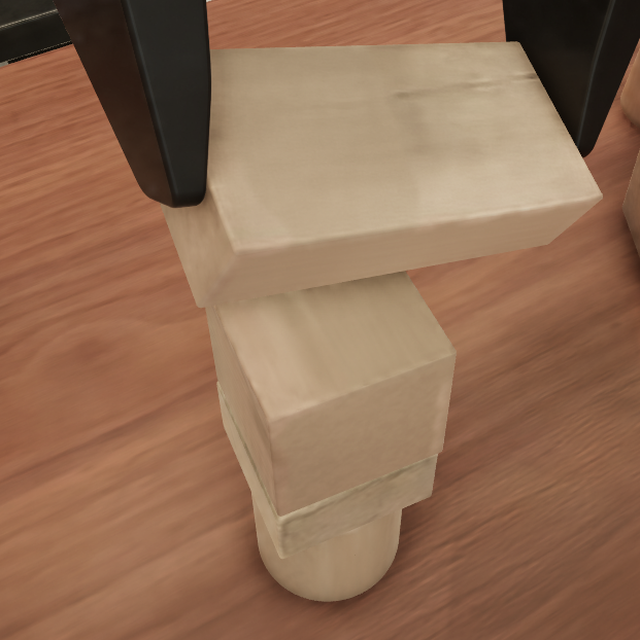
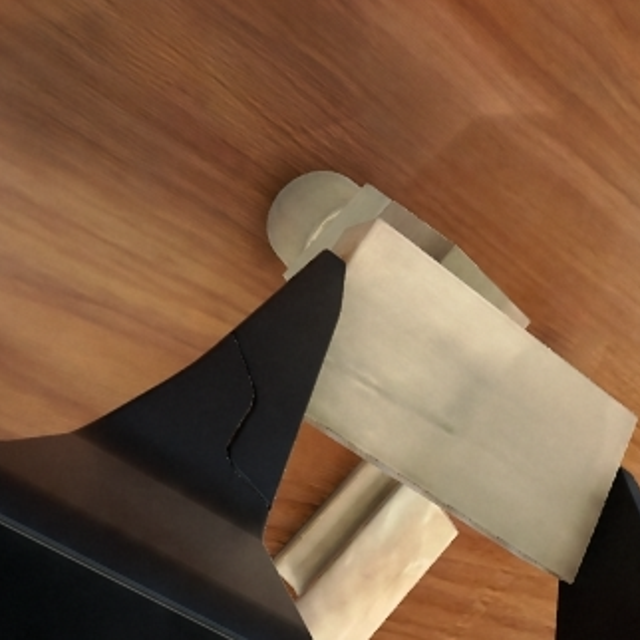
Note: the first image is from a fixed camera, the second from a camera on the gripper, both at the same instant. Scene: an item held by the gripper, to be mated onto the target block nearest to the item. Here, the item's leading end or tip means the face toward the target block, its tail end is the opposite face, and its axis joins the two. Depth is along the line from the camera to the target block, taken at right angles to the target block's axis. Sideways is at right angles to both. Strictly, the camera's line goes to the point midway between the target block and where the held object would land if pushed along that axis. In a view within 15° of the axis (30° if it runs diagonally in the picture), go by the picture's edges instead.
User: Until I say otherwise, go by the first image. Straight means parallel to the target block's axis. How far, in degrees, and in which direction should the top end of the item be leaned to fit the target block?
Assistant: 24° to the left

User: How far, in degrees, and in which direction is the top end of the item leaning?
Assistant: 24° to the right

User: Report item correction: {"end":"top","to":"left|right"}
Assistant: {"end":"top","to":"left"}

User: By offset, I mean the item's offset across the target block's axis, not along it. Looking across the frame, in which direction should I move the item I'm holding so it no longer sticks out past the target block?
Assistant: To the left.

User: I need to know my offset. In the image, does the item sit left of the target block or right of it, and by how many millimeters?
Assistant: Right of it, 4.3 mm

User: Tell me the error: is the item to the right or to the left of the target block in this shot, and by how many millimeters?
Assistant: To the right, 4.3 millimeters

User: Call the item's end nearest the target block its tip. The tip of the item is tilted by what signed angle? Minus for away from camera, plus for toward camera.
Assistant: -9°

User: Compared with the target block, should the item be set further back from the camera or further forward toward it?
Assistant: Further forward
